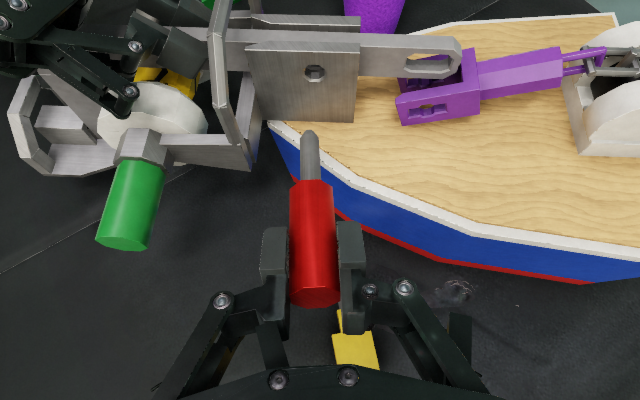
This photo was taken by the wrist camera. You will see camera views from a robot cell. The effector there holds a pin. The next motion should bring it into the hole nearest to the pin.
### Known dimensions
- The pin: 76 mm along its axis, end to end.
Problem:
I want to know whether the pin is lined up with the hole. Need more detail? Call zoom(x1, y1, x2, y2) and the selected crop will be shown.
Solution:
zoom(200, 30, 410, 240)
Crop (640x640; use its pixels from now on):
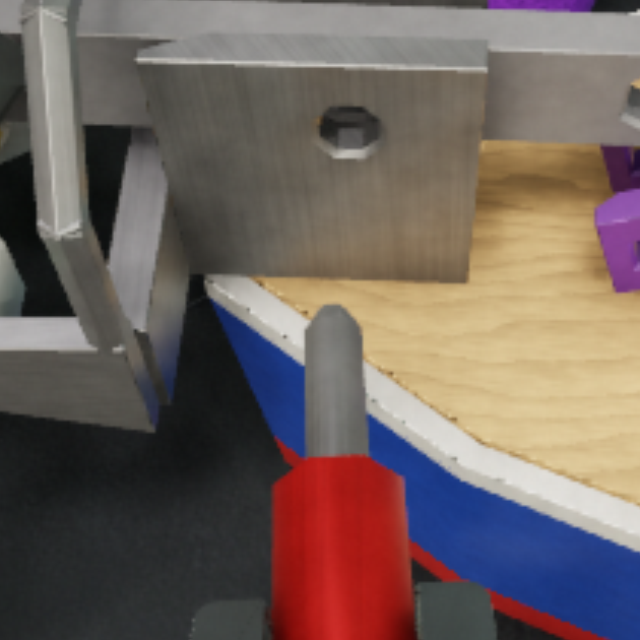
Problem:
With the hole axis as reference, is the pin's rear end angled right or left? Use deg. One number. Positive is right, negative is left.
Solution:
5
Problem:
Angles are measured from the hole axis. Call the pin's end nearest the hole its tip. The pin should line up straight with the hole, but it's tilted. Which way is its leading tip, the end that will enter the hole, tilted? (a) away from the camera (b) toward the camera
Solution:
a
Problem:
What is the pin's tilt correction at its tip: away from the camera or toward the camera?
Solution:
The tip needs 14° toward the camera.
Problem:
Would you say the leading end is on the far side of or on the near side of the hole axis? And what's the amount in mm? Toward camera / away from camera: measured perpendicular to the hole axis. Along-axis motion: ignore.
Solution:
2.3 mm to the far side
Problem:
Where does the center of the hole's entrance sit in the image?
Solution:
(349, 132)
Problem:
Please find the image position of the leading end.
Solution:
(332, 313)
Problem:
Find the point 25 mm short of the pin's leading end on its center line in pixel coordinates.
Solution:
(337, 446)
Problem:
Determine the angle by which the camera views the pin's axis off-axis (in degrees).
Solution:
42
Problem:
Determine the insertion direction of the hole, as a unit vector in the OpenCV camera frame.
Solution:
[0.06, -0.91, 0.41]
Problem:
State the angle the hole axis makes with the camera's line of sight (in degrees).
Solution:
48
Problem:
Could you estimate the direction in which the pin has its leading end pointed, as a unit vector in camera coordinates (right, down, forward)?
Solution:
[-0.04, -0.79, 0.61]
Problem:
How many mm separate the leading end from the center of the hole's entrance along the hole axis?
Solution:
30.9 mm
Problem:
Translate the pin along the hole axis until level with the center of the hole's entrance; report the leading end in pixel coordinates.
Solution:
(347, 142)
